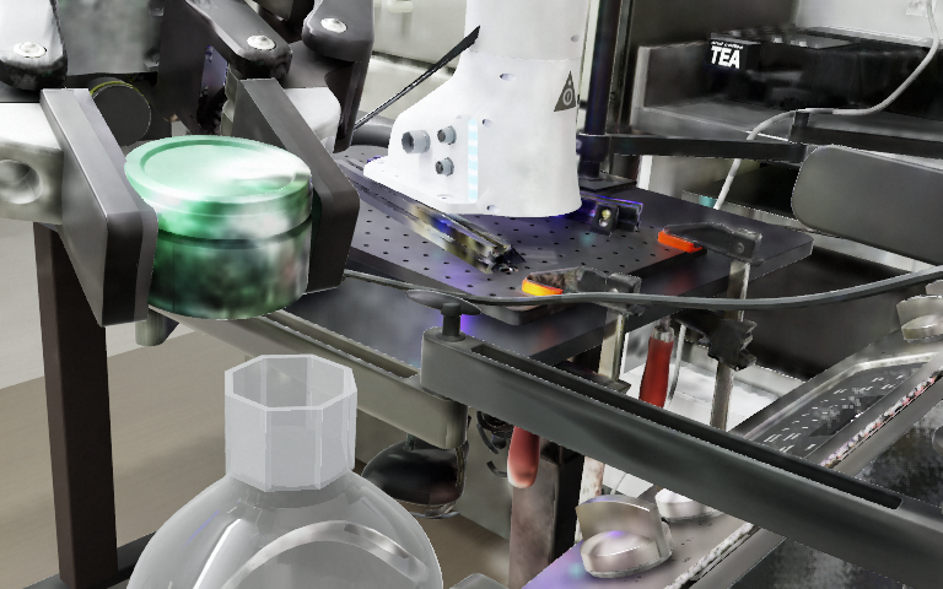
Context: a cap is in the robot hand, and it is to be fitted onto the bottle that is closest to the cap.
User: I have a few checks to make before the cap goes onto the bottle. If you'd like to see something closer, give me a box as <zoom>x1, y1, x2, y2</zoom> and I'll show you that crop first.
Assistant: <zoom>0, 59, 530, 589</zoom>
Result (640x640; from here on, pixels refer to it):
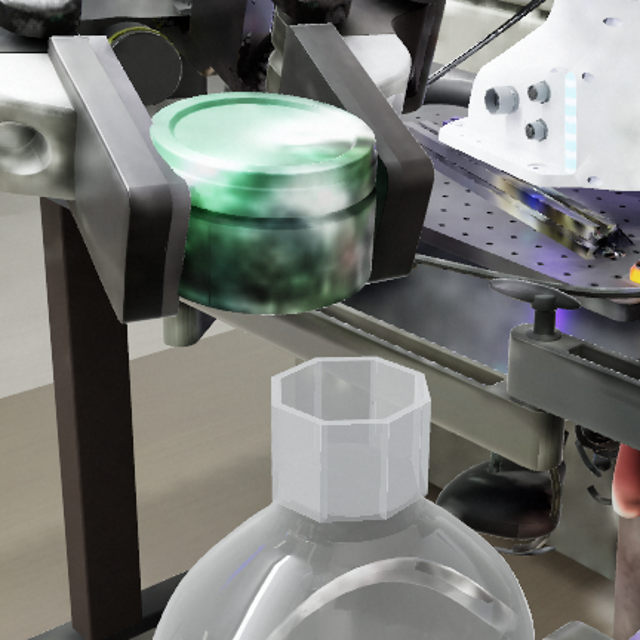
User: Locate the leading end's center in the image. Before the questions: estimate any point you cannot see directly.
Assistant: [261, 262]
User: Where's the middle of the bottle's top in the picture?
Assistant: [350, 388]
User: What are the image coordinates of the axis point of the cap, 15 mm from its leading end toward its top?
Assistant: [265, 163]
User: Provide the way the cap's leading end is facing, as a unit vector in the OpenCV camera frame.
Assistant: [-0.14, 0.88, 0.45]
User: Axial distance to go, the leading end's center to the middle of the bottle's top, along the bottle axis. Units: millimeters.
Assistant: 22.7 mm
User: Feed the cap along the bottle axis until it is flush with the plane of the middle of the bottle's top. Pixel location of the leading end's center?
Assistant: [263, 408]
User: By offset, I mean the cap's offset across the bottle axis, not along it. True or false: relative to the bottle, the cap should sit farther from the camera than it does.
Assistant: True
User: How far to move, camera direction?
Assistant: 6.2 mm away from the camera.
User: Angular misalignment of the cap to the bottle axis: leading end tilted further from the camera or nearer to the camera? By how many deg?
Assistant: further, 7 deg
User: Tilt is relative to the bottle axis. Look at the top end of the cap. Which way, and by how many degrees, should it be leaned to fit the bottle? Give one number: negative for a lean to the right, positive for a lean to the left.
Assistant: +3°
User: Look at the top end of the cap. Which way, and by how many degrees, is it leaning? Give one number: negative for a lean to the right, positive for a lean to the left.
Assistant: -3°
